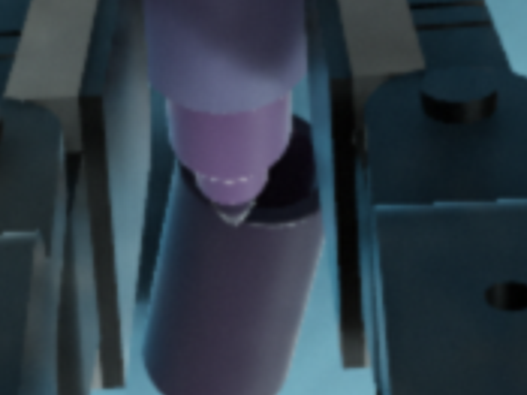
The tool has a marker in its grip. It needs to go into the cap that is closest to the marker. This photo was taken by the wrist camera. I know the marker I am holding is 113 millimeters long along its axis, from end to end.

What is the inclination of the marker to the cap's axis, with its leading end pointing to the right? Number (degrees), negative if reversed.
9

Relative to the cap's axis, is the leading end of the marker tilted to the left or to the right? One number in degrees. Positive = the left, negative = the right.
-9

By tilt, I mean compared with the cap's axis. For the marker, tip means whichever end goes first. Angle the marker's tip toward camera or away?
toward

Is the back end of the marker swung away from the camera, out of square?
No

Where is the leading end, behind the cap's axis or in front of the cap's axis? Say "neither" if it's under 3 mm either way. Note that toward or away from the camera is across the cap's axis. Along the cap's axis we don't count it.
in front

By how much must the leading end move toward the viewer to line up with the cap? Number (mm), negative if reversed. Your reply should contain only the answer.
-9.5

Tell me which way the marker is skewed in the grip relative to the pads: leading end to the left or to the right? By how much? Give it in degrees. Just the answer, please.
left, 1°
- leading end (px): (233, 218)
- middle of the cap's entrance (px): (260, 161)
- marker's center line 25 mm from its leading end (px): (226, 50)
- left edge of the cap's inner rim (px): (202, 147)
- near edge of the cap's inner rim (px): (250, 204)
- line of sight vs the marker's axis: 37°

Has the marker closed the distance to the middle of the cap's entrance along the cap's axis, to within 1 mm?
yes
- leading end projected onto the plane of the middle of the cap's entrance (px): (232, 224)
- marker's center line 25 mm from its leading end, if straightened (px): (275, 34)
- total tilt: 12°
